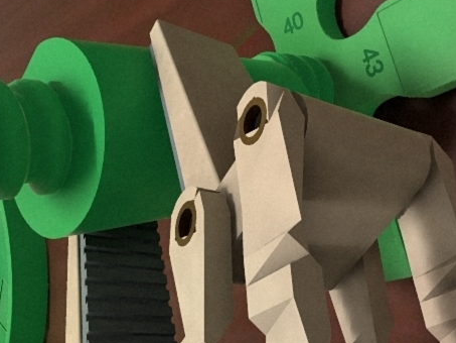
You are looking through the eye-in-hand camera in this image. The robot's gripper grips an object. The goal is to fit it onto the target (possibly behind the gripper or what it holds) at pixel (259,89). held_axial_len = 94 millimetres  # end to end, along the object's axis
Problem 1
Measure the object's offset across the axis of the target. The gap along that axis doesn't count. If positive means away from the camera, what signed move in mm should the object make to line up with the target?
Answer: +4 mm
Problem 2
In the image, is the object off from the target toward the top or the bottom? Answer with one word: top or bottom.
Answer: bottom
